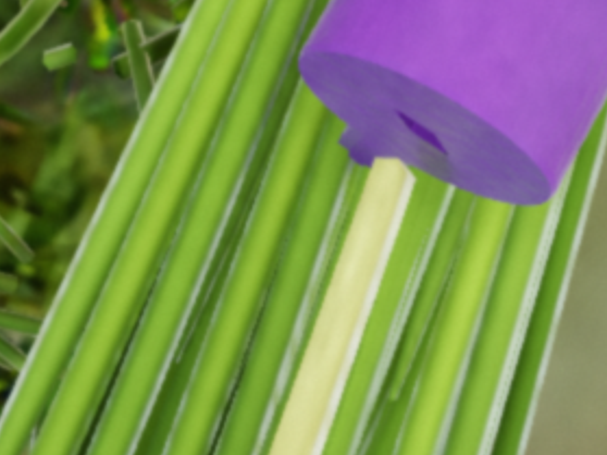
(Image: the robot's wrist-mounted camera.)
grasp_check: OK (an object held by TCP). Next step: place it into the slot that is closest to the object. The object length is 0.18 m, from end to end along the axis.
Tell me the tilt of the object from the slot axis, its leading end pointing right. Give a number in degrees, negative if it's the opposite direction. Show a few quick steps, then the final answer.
Leading end at (399, 158)
20 mm back along its center line: (307, 398)
If it were straight, that would be at (274, 383)
The difference has a component of 35.9 px right
At about 13.14 px/mm, that's 35.9 / 13.14 = 2.7 mm
Its tail end leans asin(2.7 / 20) = 8° that way, so its leading end points left
Answer: -8
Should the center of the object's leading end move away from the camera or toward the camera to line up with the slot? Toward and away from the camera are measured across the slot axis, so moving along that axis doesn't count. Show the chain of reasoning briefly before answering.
Leading end at (399, 158), slot at (422, 132)
Gap along the axis ≈ 5.1 mm
Pushed straight in, it lands at (430, 103)
Its miss has a component of 29.6 px toward the camera
Scale that way ≈ 3.41 px/mm
Offset = 29.6 / 3.41 = 8.7 mm
Answer: away
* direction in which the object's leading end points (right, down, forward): [0.36, -0.92, 0.13]
